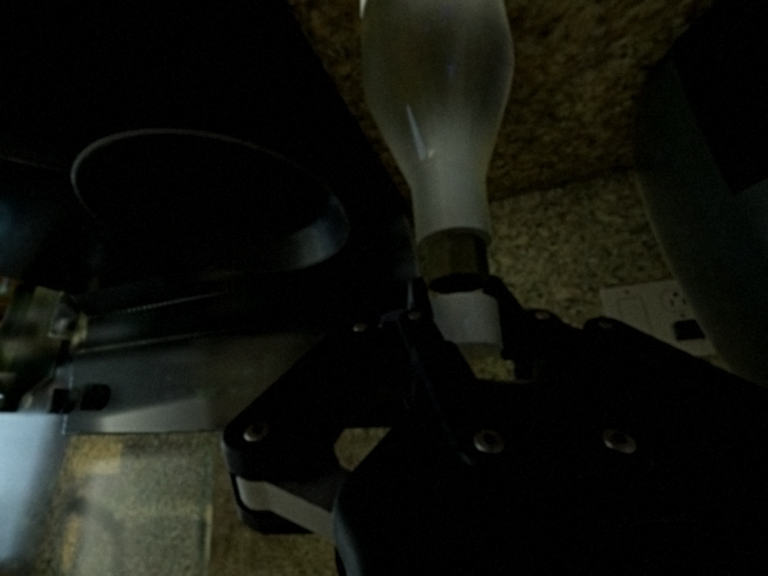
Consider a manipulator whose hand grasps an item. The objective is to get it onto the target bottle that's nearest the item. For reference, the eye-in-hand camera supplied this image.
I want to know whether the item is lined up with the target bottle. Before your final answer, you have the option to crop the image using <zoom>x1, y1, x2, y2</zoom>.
<zoom>400, 250, 520, 370</zoom>
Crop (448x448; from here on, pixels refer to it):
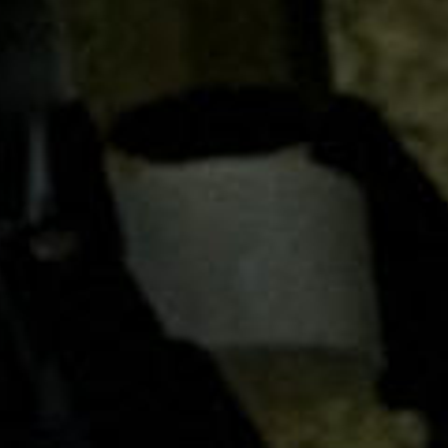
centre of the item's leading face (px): (222, 215)
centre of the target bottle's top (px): (217, 127)
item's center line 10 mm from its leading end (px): (231, 300)
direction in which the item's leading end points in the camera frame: [-0.01, -0.90, 0.43]
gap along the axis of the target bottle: 6.3 mm
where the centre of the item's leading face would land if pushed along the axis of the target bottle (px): (217, 163)

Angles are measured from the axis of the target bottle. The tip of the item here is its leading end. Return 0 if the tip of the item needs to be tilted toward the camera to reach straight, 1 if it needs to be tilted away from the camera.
0

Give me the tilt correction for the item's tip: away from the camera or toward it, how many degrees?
Toward the camera, 4°

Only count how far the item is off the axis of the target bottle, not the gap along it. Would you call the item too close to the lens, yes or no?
No

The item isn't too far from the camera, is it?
Yes, it is.
